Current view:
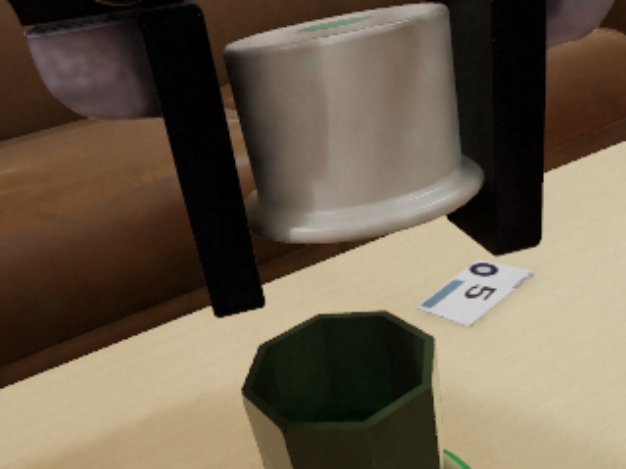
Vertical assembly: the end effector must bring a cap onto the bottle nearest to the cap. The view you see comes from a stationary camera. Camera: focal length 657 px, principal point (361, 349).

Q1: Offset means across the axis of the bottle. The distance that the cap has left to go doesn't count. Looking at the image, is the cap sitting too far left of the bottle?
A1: No
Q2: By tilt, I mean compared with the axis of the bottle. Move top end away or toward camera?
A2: toward
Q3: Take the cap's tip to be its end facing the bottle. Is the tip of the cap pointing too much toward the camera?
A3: Yes
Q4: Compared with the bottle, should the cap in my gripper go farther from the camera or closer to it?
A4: It should go closer to the camera.
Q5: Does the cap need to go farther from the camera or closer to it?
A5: Closer to the camera, by 16 mm.
